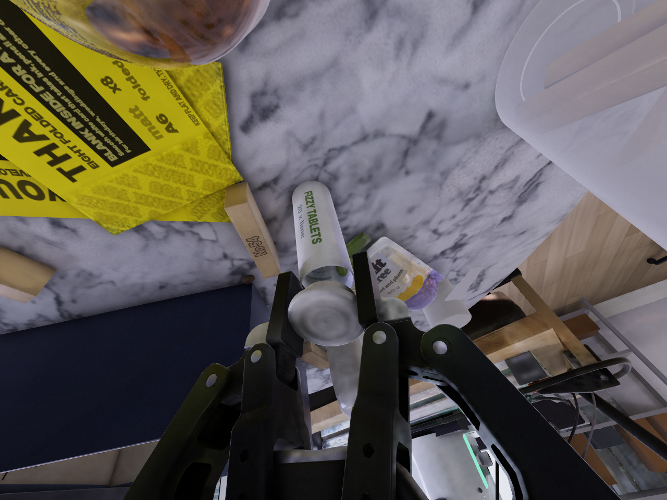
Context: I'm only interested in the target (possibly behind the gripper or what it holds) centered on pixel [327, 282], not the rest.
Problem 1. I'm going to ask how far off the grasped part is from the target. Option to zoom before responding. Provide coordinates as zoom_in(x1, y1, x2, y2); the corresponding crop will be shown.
zoom_in(280, 230, 390, 340)
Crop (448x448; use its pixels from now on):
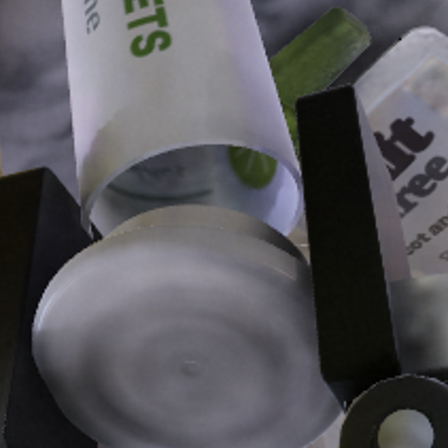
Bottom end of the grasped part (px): (201, 298)
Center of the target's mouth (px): (195, 214)
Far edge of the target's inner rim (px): (206, 272)
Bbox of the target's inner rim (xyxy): [89, 143, 298, 275]
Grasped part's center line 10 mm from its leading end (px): (192, 362)
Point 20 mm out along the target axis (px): (221, 348)
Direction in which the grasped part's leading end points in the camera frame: [0.09, -0.51, 0.85]
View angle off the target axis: 53°
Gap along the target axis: 16.4 mm
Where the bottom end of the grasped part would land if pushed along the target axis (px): (180, 188)

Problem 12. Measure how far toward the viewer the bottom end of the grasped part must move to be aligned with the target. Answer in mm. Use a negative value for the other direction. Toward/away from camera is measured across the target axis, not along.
-5.9

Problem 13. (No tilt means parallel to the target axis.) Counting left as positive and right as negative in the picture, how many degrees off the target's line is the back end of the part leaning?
13°

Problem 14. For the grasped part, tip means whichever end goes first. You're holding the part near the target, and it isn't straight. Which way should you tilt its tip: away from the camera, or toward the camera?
toward

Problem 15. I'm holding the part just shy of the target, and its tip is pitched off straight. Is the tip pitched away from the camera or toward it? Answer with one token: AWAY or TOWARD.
AWAY
